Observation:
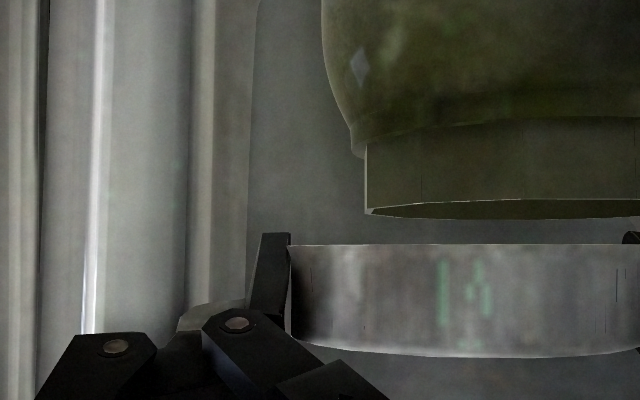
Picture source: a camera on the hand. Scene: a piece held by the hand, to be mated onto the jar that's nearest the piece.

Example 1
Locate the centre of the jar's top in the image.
(527, 213)
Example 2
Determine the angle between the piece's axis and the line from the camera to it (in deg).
90
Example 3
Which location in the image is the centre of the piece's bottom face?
(459, 244)
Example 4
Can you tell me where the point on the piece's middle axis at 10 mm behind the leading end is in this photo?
(460, 291)
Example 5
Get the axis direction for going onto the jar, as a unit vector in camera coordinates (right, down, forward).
[0.00, -1.00, 0.07]
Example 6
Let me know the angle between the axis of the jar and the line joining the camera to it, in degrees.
87
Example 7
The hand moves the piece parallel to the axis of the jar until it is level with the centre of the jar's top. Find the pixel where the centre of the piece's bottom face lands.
(459, 214)
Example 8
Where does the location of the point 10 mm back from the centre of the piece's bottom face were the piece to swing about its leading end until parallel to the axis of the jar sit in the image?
(459, 291)
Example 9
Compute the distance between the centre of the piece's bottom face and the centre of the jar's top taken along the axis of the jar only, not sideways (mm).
6
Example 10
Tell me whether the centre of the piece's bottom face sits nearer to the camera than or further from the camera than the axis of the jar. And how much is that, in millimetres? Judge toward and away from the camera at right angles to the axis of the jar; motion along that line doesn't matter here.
Can't tell exactly from this view: probably between 6 mm nearer and 7 mm further. I'd look again from closer, or from another side.
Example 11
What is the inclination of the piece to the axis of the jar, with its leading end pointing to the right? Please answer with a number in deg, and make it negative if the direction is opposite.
0
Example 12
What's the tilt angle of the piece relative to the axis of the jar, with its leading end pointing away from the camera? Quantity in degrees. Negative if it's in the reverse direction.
0
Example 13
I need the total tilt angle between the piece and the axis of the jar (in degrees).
0
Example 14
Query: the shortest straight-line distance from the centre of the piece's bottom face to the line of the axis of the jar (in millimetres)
15
